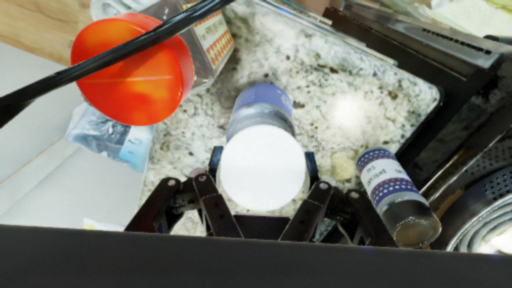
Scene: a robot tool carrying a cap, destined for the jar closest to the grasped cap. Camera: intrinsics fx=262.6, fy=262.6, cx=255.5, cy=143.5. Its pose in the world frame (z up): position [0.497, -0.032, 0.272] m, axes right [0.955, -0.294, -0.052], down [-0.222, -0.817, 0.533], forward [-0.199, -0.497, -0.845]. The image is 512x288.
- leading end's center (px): [262, 166]
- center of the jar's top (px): [259, 148]
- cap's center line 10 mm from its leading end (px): [262, 168]
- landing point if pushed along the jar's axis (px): [263, 148]

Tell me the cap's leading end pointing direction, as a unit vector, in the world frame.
[-0.15, -0.42, -0.89]

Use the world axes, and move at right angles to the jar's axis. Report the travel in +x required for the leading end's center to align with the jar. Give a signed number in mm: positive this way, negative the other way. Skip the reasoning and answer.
-3.2

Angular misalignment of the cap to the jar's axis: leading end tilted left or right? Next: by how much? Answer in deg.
0 deg

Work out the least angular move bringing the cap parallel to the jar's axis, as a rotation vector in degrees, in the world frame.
[25, -9, 0]

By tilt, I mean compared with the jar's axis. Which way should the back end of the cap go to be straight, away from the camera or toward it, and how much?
Away from the camera, 27 degrees.

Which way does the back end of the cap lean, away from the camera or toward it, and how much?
Toward the camera, 27 degrees.

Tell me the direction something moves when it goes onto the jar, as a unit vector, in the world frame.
[0.00, 0.00, -1.00]
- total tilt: 27 deg
